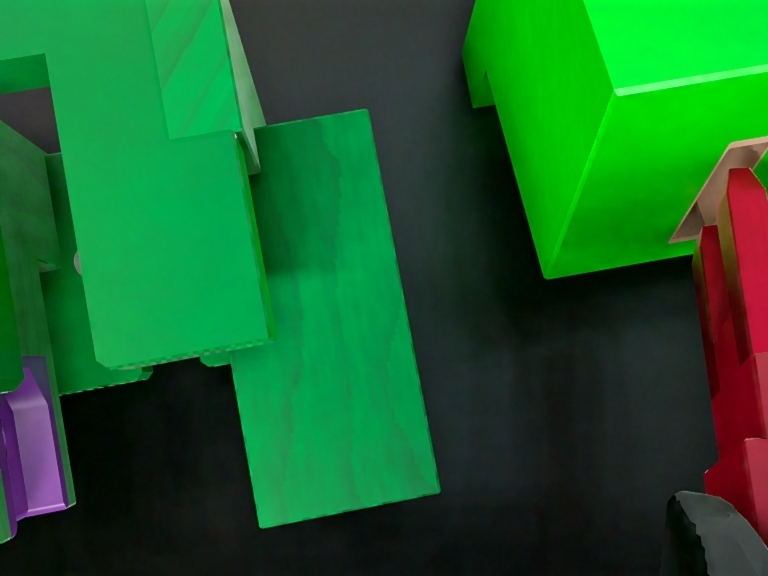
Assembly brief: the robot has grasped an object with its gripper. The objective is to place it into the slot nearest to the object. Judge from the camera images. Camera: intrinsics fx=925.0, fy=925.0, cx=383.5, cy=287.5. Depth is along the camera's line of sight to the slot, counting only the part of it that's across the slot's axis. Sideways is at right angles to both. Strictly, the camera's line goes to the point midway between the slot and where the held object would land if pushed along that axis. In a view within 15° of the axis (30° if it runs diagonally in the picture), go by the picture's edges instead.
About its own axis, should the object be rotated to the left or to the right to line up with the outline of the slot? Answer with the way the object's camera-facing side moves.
right

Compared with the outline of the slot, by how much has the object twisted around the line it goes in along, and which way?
Anticlockwise, 8°.

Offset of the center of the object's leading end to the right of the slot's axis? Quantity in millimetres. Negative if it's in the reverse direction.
0.0

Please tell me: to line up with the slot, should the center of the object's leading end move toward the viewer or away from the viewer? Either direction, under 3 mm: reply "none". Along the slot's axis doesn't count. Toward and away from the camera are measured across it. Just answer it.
none

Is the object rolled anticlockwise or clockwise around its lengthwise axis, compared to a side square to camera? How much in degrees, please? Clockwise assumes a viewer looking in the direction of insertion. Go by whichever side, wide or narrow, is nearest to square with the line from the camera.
clockwise, 15 degrees

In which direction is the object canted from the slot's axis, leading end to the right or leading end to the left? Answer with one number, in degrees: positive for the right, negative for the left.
10

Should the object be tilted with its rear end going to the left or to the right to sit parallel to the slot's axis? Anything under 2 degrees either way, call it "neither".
right

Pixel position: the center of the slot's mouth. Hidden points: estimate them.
(717, 194)

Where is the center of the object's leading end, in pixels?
(721, 204)

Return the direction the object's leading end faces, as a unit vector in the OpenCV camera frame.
[-0.02, -0.94, 0.34]

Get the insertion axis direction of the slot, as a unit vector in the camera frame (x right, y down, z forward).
[-0.18, -0.90, 0.39]

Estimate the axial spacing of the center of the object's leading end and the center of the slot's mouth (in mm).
1.5 mm

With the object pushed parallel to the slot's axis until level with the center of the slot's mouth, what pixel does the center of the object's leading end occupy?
(717, 195)
